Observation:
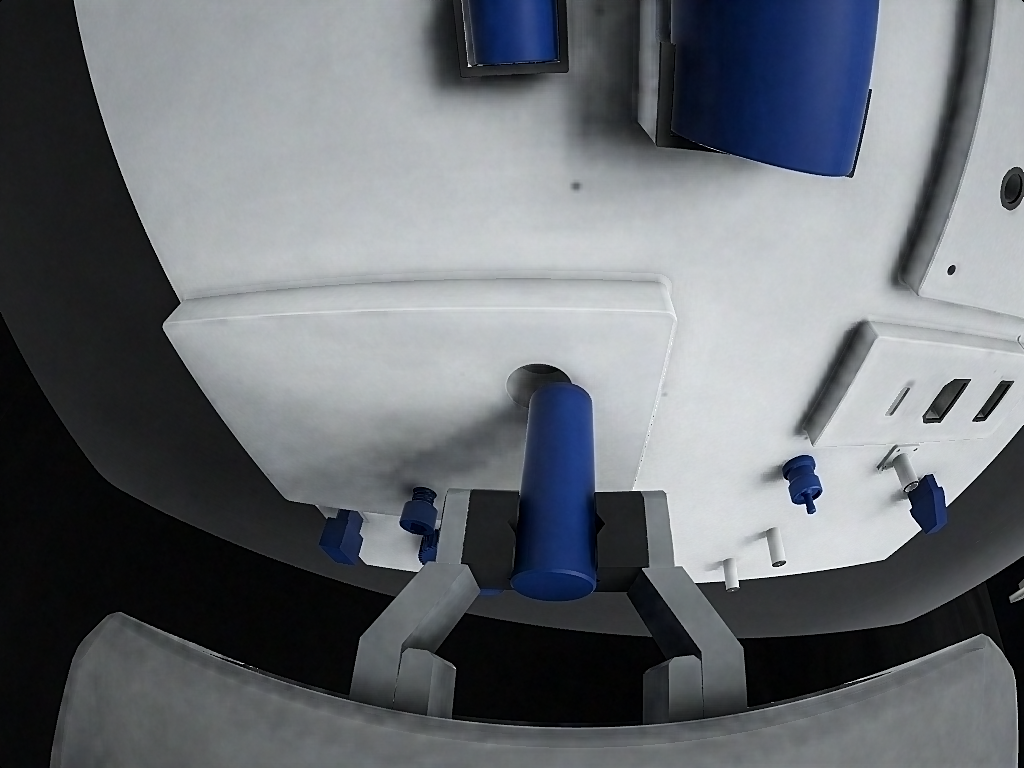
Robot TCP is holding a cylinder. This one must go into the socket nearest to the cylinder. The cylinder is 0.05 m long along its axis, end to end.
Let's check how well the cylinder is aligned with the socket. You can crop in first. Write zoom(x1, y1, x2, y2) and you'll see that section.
zoom(390, 260, 720, 590)
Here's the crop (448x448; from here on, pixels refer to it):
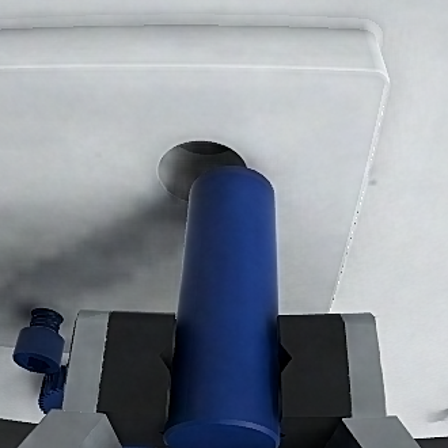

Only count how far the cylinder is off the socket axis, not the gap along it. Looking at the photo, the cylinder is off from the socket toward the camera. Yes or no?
No

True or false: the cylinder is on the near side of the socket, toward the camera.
False

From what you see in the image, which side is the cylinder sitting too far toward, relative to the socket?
The right

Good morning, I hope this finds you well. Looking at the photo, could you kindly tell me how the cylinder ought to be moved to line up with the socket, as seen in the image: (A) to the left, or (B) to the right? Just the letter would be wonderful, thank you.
A

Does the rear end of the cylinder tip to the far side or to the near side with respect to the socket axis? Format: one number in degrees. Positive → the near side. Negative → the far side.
3.7

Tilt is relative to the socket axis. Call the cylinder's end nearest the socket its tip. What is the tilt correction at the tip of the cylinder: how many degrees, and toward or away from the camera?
3.7° toward the camera
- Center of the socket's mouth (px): (202, 174)
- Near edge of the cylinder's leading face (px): (234, 163)
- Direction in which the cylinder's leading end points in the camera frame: [0.10, -0.67, 0.74]
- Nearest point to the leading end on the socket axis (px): (202, 181)
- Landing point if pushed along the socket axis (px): (232, 188)
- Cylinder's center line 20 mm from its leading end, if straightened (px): (229, 283)
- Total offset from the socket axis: 7 mm
